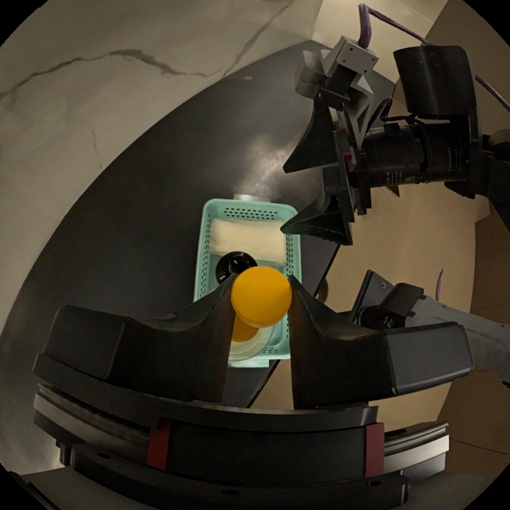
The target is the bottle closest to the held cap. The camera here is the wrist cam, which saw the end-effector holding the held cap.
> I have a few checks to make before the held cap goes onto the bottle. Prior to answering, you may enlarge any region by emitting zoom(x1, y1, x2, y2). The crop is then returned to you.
zoom(190, 260, 330, 400)
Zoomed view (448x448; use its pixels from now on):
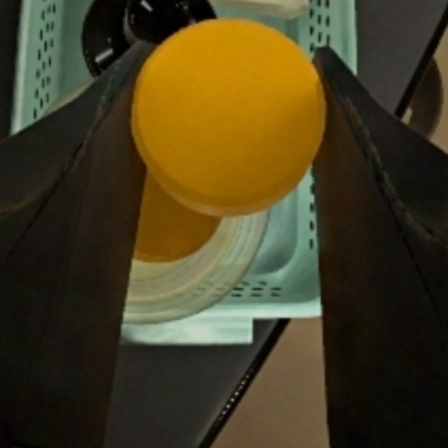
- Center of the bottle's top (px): (159, 193)
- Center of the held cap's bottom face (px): (229, 129)
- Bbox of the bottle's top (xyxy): [95, 130, 222, 256]
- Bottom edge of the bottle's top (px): (159, 257)
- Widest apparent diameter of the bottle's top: 129 px
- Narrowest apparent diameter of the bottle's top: 124 px
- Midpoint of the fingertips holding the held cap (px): (232, 37)
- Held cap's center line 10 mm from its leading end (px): (228, 115)
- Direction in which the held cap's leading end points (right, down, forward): [0.04, 0.43, 0.90]
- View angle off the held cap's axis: 14°
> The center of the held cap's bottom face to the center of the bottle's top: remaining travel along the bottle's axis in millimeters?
Unclear from nearly end-on: about 18 to 34 mm. A look from the side would settle it.
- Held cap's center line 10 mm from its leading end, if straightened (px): (238, 123)
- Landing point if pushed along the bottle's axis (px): (211, 140)
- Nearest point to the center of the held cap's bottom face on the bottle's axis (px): (168, 191)
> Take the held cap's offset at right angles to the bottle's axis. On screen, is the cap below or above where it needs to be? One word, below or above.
above
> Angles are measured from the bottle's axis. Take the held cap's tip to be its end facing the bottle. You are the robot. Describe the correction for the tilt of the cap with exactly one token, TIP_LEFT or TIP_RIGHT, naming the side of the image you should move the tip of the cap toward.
TIP_LEFT
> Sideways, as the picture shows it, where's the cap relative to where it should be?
Too far right
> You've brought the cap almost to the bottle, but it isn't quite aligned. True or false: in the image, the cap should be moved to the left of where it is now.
True
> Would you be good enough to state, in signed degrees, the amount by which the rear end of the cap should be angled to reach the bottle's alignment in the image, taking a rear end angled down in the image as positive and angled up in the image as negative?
+8°
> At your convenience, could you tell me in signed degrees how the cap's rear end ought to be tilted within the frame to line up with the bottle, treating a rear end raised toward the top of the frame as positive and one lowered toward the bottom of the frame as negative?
-8°
